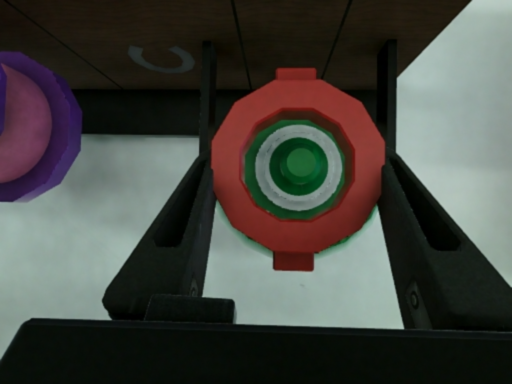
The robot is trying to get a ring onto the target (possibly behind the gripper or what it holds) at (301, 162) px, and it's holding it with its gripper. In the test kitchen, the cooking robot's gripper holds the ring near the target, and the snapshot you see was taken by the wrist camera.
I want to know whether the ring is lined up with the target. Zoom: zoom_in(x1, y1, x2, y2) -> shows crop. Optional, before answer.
zoom_in(120, 10, 420, 310)
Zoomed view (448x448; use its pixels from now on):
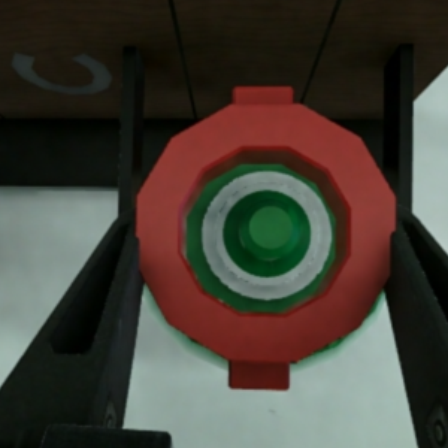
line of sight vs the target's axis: 9 deg
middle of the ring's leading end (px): (259, 237)
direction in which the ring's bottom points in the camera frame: [0.06, 0.05, 1.00]
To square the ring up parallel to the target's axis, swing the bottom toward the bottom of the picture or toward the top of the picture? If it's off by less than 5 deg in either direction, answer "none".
none
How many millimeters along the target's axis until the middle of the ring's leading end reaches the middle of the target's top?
Unclear when looking along the axis: probably 16 to 33 mm. A look from the side would help.
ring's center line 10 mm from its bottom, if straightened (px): (262, 233)
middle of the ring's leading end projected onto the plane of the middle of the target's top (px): (255, 246)
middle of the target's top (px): (270, 227)
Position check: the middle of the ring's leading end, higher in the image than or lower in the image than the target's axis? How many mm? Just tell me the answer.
lower, 6.4 mm
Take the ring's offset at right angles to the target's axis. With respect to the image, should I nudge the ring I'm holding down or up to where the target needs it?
up
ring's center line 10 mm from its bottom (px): (262, 232)
